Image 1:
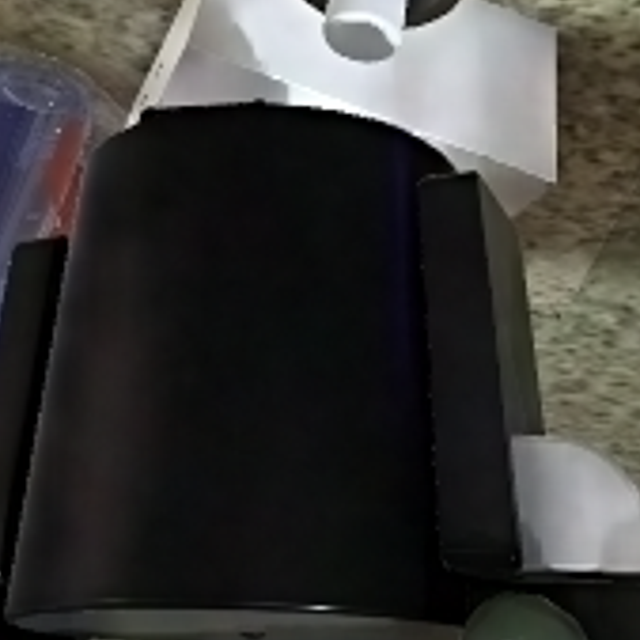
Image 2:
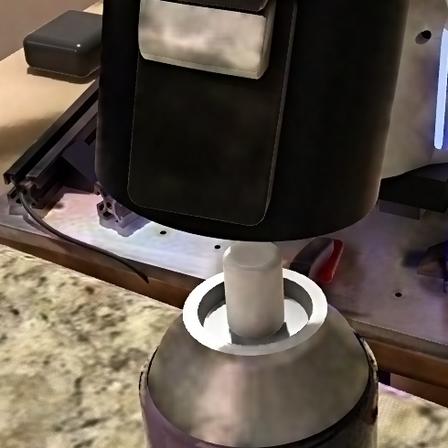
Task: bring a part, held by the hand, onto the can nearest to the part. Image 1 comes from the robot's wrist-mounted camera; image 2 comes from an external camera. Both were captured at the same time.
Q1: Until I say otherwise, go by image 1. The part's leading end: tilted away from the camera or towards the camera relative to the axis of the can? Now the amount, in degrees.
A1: 4° towards
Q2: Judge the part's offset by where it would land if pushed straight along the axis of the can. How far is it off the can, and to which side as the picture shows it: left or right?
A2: 8 mm to the left
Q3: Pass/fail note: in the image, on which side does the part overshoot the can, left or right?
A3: Left
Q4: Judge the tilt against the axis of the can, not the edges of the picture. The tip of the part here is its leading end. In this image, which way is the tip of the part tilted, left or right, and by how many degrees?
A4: Left, 10 degrees
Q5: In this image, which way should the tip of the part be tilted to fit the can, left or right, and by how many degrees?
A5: Right, 10 degrees
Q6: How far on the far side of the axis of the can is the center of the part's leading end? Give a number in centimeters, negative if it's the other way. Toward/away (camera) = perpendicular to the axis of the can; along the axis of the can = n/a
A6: +0.5
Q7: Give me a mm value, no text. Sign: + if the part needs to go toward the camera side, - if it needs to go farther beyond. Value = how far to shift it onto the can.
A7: 5
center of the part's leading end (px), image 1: [271, 192]
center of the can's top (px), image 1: [360, 42]
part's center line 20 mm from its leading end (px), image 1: [265, 350]
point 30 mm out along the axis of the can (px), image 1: [327, 231]
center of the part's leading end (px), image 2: [238, 174]
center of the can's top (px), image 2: [252, 252]
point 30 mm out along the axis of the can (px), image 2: [244, 121]
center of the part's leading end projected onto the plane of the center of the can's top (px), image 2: [245, 280]
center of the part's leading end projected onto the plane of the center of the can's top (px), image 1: [303, 48]
